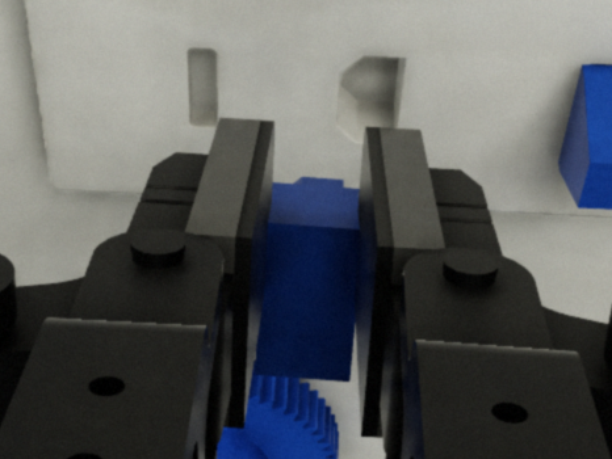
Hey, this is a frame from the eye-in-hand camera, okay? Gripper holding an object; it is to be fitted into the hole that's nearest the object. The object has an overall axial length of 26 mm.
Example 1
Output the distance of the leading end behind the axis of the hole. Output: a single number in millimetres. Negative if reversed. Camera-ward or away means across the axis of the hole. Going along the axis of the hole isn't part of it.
-0.7
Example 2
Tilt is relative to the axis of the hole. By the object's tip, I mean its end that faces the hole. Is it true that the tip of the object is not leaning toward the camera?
Yes
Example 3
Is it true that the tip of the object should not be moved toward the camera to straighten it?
No
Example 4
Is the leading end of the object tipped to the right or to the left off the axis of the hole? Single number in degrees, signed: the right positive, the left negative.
-1
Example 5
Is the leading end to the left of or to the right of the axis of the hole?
Left
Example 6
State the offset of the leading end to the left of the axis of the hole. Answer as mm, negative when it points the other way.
8.5
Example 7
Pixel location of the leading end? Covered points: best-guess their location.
(311, 231)
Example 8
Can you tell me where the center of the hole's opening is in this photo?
(369, 101)
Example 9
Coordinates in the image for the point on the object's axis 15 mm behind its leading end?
(309, 270)
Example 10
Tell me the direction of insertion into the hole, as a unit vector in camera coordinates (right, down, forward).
[0.05, -0.70, 0.71]
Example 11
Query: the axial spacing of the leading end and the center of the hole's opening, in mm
29.9
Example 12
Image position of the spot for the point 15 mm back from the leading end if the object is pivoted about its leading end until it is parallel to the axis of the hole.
(307, 311)
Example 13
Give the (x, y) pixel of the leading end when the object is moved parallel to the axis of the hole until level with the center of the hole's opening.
(316, 97)
